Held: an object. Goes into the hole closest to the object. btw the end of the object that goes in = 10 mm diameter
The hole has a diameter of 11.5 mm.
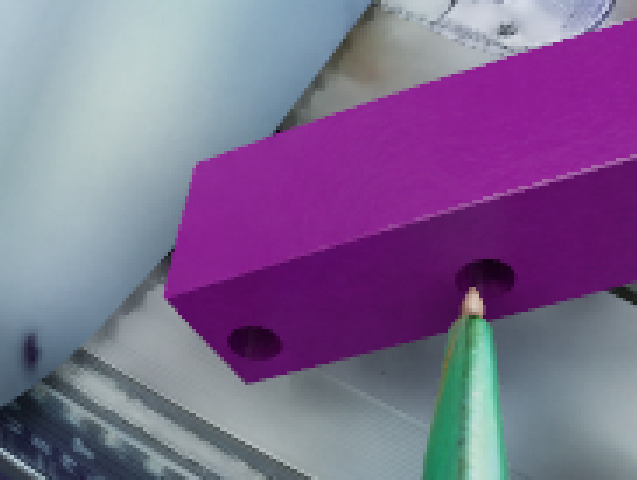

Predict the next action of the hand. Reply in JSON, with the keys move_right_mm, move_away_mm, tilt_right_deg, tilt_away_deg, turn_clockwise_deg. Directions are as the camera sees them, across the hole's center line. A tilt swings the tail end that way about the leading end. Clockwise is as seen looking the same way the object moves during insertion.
{"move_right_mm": 2.5, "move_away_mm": 0.1, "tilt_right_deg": 5, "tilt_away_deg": -7, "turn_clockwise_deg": 0}
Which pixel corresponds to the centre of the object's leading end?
(473, 288)
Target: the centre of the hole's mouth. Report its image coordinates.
(485, 279)
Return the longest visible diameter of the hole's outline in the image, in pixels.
61 px
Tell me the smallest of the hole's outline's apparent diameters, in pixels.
40 px
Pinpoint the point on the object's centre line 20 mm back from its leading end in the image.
(469, 382)
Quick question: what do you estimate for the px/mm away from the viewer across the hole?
3.5
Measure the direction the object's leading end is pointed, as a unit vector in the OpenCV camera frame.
[0.00, -0.82, 0.57]
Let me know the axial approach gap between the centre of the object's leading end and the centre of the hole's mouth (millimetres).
2 mm
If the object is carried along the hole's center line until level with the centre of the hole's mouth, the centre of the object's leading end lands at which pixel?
(472, 280)
